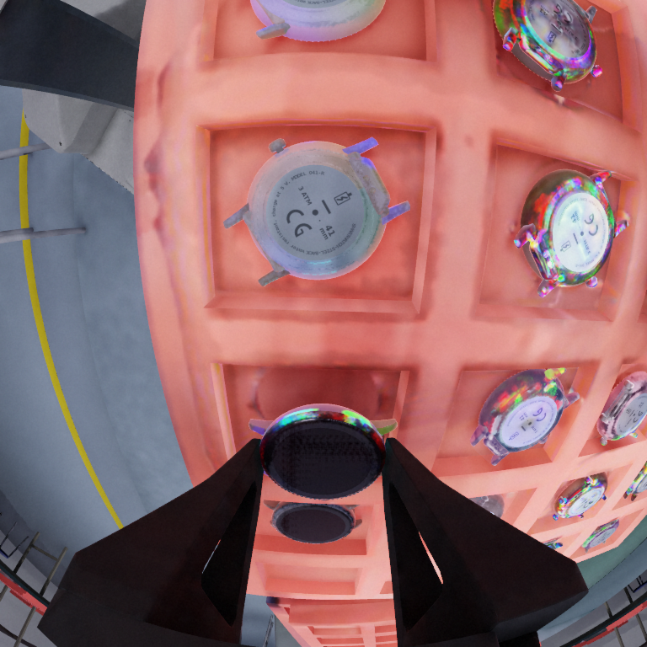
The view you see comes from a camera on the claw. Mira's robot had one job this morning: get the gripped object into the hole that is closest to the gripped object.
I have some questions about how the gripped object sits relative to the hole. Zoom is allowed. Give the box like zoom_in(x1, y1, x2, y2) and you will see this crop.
zoom_in(100, 230, 480, 610)
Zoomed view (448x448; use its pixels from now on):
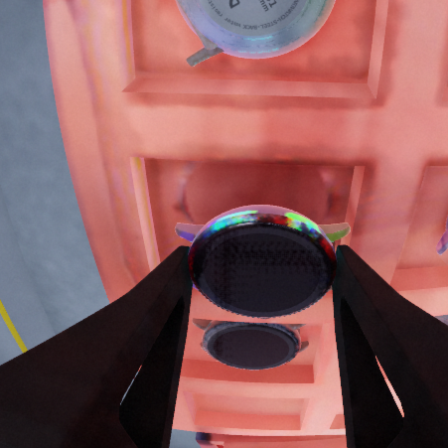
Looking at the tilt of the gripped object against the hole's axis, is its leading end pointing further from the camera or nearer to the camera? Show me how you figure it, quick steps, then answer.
If it were straight, the gripped object would be seen about 44° from end-on
It's seen about 42° from end-on
Its back end leans 44 - 42 = 2° nearer to the camera, so its leading end points further from the camera
Answer: further
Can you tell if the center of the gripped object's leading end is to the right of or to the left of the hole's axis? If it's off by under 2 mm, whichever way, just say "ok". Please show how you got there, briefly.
Leading end at (262, 251), hole at (244, 237)
Gap along the axis ≈ 6.1 mm
Pushed straight in, it lands at (263, 237)
Its miss has a component of 19.4 px to the right
Scale that way ≈ 3.17 px/mm
Offset = 19.4 / 3.17 = 6.1 mm
Answer: right
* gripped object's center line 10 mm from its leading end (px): (261, 274)
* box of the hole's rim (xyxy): [127, 155, 365, 295]
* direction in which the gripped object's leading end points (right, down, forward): [0.03, -0.37, 0.93]
